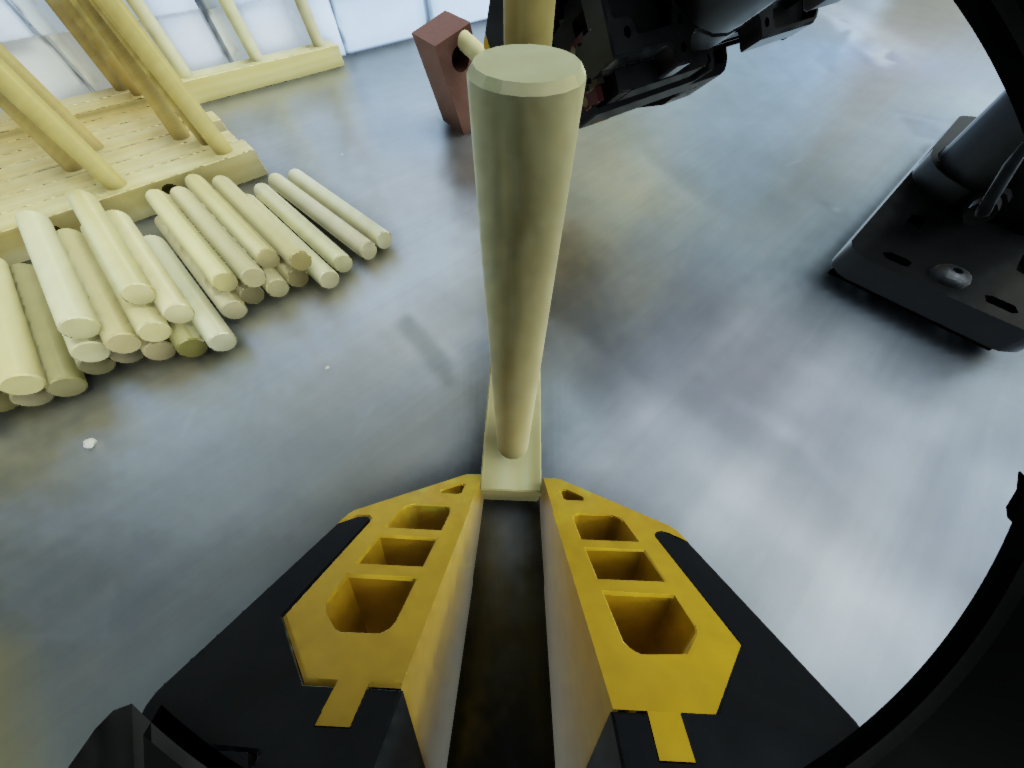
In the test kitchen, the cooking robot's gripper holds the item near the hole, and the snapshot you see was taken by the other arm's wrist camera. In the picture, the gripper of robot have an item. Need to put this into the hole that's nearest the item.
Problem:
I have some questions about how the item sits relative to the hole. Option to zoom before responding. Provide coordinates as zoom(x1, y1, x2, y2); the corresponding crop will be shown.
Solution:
zoom(400, 0, 520, 120)
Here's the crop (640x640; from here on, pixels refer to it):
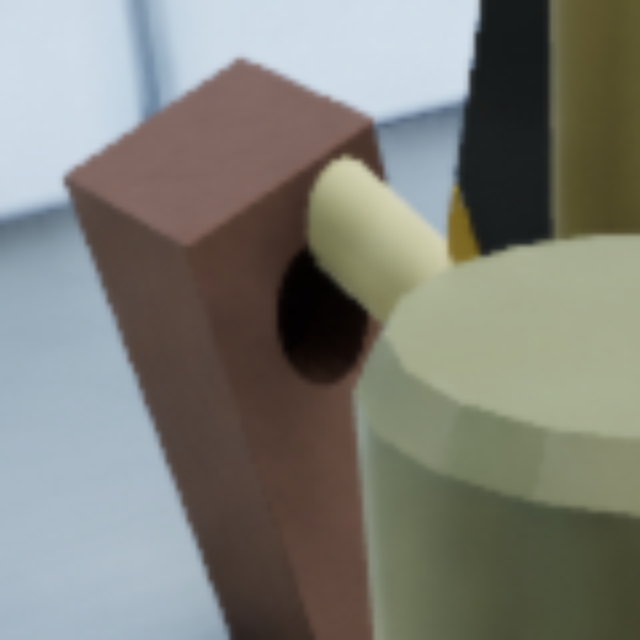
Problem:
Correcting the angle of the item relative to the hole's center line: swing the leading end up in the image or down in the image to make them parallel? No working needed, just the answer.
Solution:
down
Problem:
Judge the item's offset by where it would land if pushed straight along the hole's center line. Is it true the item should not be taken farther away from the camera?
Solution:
No
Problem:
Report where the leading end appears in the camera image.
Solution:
(340, 215)
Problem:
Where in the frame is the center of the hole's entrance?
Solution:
(322, 315)
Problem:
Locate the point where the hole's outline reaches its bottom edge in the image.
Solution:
(309, 383)
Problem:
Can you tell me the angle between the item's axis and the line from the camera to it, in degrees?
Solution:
37
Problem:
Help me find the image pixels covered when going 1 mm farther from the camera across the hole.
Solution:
8.4
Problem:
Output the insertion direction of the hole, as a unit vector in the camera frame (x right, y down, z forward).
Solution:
[-0.57, -0.71, 0.42]
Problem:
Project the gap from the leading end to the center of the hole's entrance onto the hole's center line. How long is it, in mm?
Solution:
5.1 mm
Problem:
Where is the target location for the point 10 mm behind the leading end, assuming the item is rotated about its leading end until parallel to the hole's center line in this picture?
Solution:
(389, 240)
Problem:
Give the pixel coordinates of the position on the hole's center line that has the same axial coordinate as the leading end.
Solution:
(346, 329)
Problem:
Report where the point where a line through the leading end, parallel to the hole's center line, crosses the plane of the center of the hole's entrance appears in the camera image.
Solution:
(317, 203)
